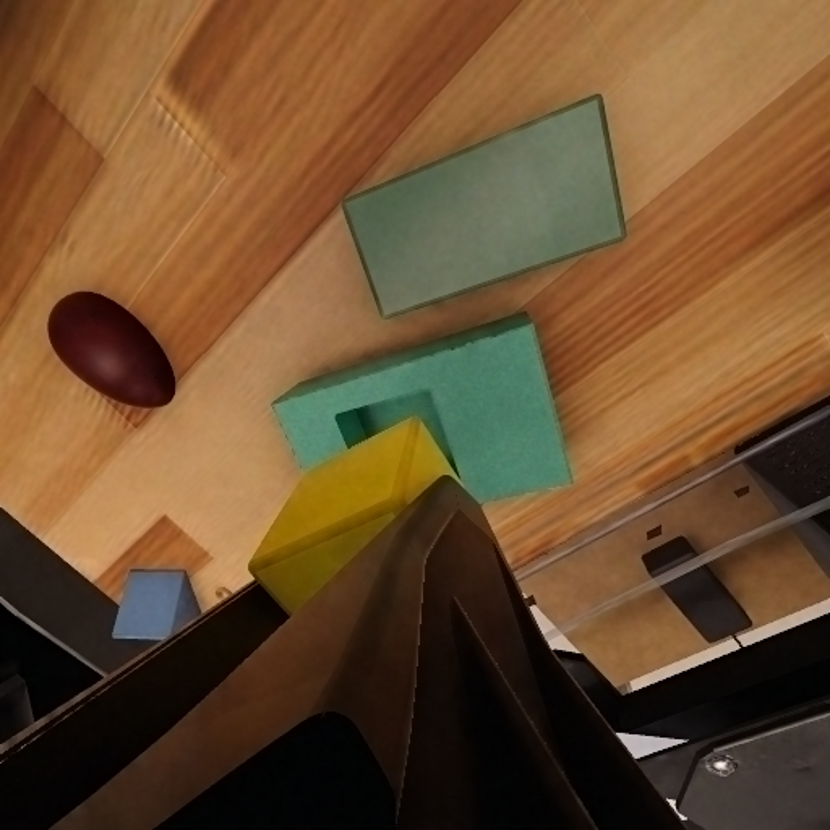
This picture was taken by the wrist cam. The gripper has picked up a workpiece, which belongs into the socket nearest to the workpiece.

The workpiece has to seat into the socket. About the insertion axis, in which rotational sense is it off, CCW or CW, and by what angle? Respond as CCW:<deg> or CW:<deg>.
CCW:12
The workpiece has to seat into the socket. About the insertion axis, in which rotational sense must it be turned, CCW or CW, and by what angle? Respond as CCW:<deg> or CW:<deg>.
CW:12
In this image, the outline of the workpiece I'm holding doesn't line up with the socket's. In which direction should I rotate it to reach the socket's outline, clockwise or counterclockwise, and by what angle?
Clockwise, 12°.
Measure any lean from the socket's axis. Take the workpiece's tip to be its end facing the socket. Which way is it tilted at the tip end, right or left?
left
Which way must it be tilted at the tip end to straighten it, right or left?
right
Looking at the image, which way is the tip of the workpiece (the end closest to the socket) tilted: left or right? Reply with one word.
left
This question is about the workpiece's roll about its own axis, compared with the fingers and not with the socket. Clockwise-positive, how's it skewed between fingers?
+3°
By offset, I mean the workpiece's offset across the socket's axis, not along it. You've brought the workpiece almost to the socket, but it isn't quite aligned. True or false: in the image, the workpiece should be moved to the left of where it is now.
True
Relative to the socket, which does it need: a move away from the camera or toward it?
away
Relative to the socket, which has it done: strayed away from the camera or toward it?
toward
